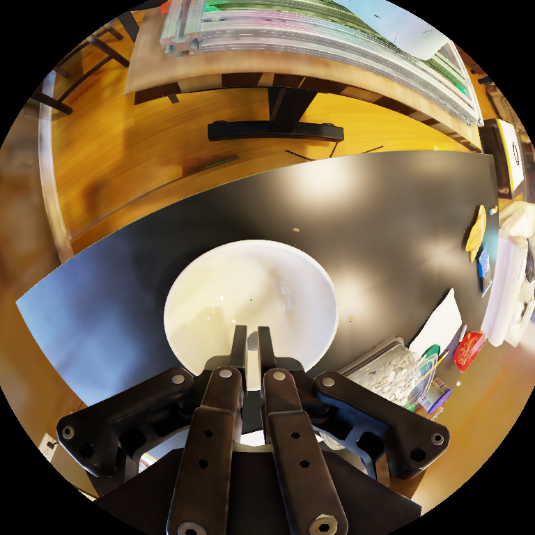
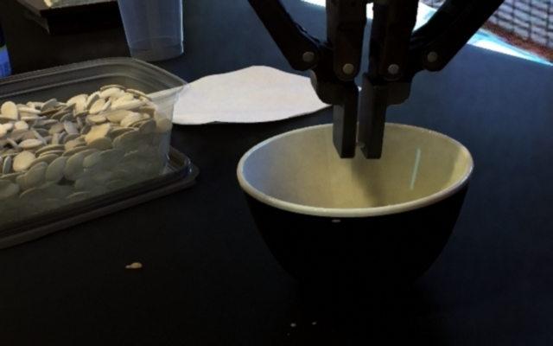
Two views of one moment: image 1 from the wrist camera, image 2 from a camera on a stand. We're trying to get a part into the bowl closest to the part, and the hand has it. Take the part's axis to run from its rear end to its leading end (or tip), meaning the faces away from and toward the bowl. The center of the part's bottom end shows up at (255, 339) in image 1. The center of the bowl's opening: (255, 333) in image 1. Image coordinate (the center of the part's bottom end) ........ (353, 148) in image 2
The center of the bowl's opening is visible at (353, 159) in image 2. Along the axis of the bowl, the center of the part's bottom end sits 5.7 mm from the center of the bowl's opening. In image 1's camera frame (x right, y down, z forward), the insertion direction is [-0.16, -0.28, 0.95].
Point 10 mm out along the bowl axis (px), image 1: (257, 343)
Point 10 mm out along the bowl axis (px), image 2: (352, 140)
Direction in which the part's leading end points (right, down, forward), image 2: [0.08, 0.99, 0.09]
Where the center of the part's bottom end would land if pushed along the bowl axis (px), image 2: (353, 159)
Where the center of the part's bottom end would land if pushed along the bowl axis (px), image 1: (254, 334)
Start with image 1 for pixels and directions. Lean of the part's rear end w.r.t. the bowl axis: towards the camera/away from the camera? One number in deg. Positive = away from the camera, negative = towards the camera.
17.2
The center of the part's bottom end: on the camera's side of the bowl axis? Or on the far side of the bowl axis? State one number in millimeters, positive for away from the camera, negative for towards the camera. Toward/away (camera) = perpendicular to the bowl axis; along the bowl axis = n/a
0.5
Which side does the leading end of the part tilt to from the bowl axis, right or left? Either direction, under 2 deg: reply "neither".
Right
